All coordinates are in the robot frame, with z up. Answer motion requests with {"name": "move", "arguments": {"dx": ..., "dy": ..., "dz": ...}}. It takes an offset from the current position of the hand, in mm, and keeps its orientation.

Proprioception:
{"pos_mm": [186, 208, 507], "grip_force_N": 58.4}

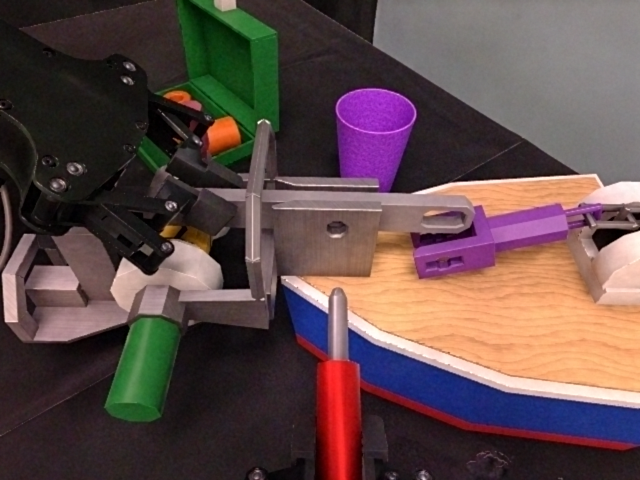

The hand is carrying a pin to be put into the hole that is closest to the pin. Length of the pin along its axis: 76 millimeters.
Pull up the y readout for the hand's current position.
208 mm
